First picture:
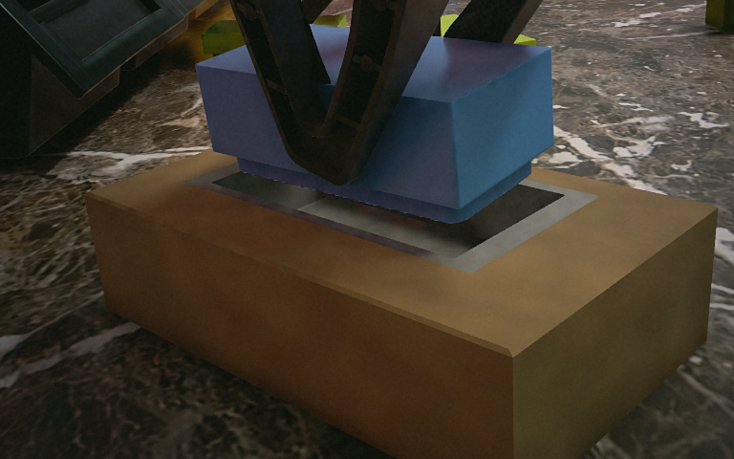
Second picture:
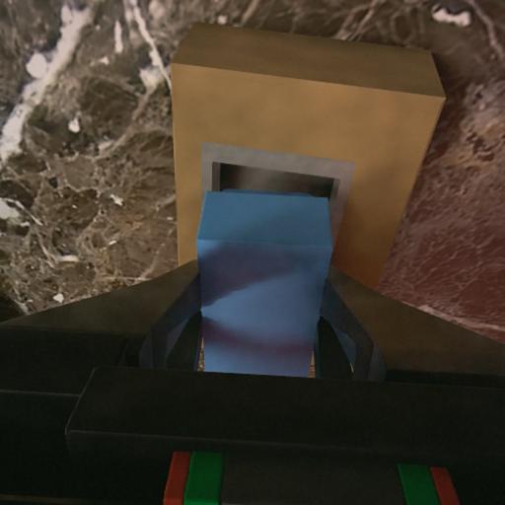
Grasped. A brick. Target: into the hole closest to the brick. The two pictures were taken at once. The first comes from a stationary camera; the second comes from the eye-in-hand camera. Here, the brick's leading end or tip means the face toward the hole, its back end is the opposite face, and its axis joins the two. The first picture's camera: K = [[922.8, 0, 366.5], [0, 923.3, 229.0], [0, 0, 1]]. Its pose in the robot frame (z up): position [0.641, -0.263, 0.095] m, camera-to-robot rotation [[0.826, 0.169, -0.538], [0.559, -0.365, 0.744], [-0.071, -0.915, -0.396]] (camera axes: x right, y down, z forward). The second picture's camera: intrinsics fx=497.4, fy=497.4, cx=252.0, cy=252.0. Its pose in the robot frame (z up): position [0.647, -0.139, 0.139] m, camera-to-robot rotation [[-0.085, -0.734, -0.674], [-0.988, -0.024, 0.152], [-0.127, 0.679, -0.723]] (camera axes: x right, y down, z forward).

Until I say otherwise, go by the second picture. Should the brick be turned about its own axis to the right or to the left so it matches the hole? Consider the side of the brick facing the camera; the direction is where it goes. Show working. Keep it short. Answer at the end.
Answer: Across its leading end, its midline runs from x=219, y=264 to x=306, y=269
Matched to the hole, that would run from x=219, y=263 to x=305, y=271
So it's rolled about 3° to the left
Final answer: right

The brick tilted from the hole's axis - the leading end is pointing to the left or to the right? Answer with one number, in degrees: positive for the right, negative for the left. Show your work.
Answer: Leading end at x=262, y=267
20 mm back along its center line: x=259, y=318
If it were straight, that would be at x=254, y=317
The difference has a component of 5.3 px to the right
At about 3.61 px/mm, that's 5.3 / 3.61 = 1.5 mm
Its back end leans asin(1.5 / 20) = 4° that way, so its leading end points to the left
Final answer: -4

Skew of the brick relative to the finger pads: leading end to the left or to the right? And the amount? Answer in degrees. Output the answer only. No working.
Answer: 0 degrees
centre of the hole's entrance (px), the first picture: x=378, y=188
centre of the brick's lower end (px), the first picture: x=377, y=170
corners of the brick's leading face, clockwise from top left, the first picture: x=232, y=170, x=317, y=128, x=538, y=170, x=458, y=227
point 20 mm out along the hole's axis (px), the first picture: x=371, y=92
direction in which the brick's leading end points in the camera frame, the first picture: [0.12, 0.89, 0.44]
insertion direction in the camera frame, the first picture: [0.07, 0.92, 0.40]
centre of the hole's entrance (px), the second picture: x=264, y=259
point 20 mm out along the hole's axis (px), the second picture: x=257, y=307
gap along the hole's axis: 3.7 mm
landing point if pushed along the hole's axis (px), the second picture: x=264, y=259
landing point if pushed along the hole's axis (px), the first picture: x=378, y=188

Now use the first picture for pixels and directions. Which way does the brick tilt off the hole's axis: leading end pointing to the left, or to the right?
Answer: right

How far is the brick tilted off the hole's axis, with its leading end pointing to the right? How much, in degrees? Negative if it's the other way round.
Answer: 3
